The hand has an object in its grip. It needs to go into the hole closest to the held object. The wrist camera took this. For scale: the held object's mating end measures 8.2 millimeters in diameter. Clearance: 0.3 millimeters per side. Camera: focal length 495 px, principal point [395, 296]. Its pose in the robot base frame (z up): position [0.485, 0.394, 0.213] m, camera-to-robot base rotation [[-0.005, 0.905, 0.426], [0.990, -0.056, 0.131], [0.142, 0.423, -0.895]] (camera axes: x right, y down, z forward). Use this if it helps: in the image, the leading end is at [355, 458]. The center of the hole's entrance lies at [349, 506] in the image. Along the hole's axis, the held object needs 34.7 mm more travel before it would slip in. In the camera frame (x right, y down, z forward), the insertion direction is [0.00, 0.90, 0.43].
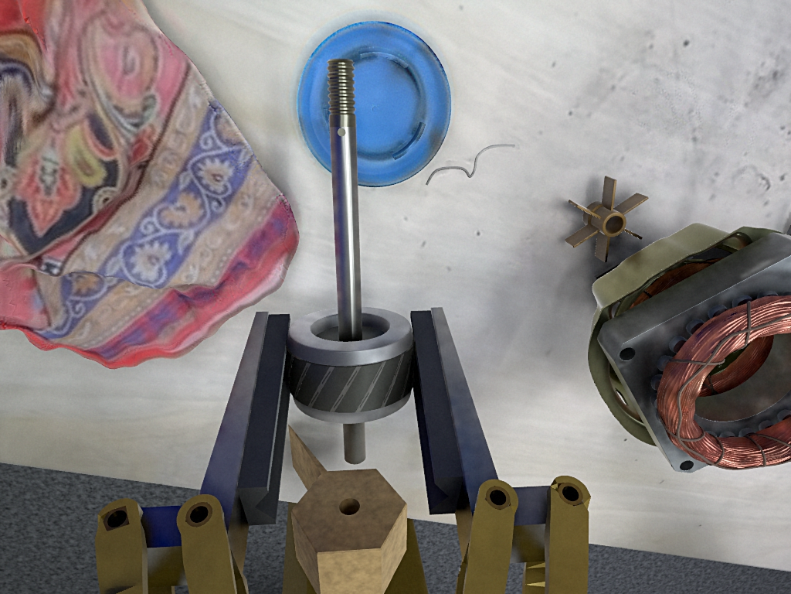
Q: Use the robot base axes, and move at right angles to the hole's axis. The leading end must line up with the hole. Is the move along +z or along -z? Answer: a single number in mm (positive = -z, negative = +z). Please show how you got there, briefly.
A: Move right ≈ -3.1 mm, along [0.00, 1.00, 0.03]
Move to the far side ≈ 9.0 mm, along [0.00, 0.03, -1.00]
z: -3.1 × 0.03 + 9.0 × -1.0 = -9.1 mm
So: 9.1

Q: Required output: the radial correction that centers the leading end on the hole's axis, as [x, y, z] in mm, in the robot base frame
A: [0.0, -2.9, -9.0]

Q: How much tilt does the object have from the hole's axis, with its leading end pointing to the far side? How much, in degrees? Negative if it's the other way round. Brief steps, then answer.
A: Leading end at [355, 458]
50 mm back along its center line: [350, 337]
If it were straight, that would be at [350, 346]
The difference has a component of 9.6 px to the far side
At about 1.47 px/mm, that's 9.6 / 1.47 = 6.5 mm
Its rear end leans asin(6.5 / 50) = 7° that way, so its leading end points to the near side
So: -7

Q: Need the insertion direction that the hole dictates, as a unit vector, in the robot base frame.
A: [1.00, 0.00, 0.00]

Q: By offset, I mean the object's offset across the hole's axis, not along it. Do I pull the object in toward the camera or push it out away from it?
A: Push it out away from the camera, 9.0 mm.

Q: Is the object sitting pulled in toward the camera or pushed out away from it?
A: Pulled in toward the camera, 9.0 mm.

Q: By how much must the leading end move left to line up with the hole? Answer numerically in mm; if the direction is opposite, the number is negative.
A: 3.1

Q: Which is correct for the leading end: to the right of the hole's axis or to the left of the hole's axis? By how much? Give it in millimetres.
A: 3.1 mm right

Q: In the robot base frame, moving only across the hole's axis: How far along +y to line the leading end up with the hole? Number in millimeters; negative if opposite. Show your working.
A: Move right ≈ -3.1 mm, along [0.00, 1.00, 0.03]
Move to the far side ≈ 9.0 mm, along [0.00, 0.03, -1.00]
y: -3.1 × 1.0 + 9.0 × 0.03 = -2.8 mm
So: -2.8

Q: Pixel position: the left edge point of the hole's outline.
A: [339, 507]

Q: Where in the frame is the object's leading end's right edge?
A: [366, 458]

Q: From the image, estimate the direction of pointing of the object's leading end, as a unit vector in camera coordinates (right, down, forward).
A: [0.01, 0.95, 0.30]

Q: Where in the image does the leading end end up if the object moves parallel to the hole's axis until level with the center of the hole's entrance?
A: [357, 523]
